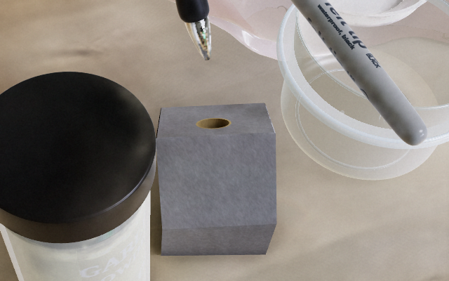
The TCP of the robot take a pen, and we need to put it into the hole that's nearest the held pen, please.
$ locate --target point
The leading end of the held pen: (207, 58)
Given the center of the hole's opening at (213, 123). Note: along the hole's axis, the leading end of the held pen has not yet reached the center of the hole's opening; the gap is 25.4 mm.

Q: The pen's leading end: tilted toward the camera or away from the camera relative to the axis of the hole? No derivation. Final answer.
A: away

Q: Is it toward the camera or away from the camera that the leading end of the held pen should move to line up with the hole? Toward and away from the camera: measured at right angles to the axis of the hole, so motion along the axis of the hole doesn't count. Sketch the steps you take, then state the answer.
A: Leading end at (207, 58), hole at (213, 123)
Gap along the axis ≈ 25.4 mm
Pushed straight in, it lands at (210, 121)
Its miss has a component of 2.3 px away from the camera
Scale that way ≈ 0.77 px/mm
Offset = 2.3 / 0.77 = 3.0 mm
So: toward

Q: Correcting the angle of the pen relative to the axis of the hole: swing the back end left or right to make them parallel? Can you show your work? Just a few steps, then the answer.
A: Leading end at (207, 58)
20 mm back along its center line: (194, 12)
If it were straight, that would be at (205, 6)
The difference has a component of 10.9 px left
At about 2.66 px/mm, that's 10.9 / 2.66 = 4.1 mm
Its back end leans asin(4.1 / 20) = 12° that way, so its leading end points right
So: right
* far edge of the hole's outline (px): (213, 118)
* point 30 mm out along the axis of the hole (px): (210, 48)
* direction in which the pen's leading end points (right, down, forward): [0.23, 0.81, 0.54]
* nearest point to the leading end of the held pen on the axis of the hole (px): (210, 60)
